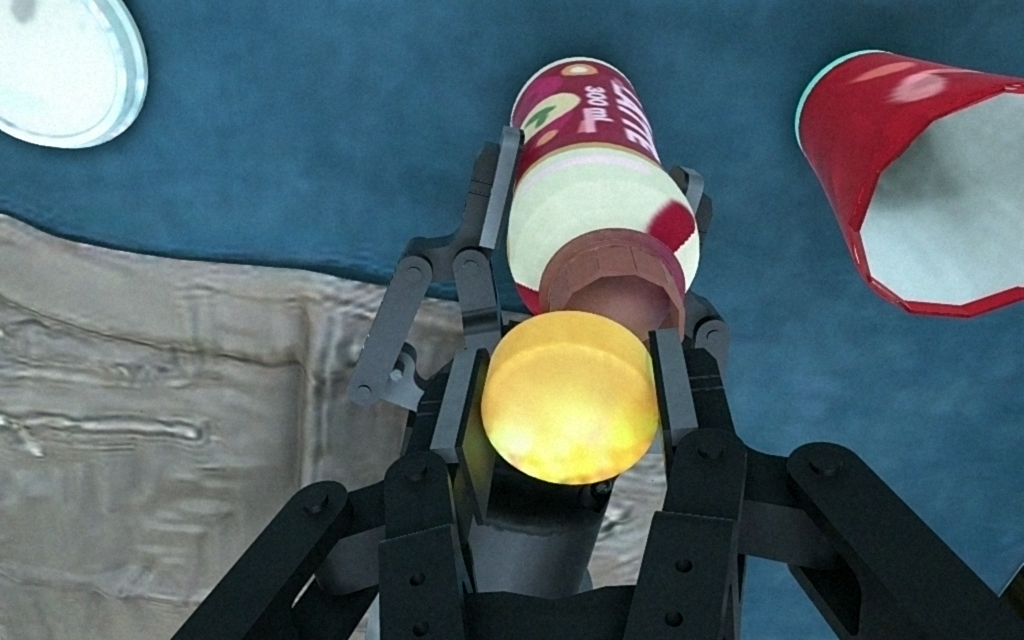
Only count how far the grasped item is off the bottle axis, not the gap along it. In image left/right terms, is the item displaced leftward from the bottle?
Yes

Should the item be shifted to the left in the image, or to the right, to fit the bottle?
It should be shifted to the right.

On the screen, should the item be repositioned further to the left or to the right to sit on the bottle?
It should be repositioned further to the right.

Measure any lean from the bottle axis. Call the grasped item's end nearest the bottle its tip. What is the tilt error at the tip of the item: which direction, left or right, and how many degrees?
Right, 4°

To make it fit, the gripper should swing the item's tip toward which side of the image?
Left

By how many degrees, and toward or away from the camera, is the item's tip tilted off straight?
2 degrees, away from the camera.

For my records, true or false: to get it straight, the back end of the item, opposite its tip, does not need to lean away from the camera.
False

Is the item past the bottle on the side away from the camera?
Yes

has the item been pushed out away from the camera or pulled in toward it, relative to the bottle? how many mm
pushed out away from the camera, 2.4 mm
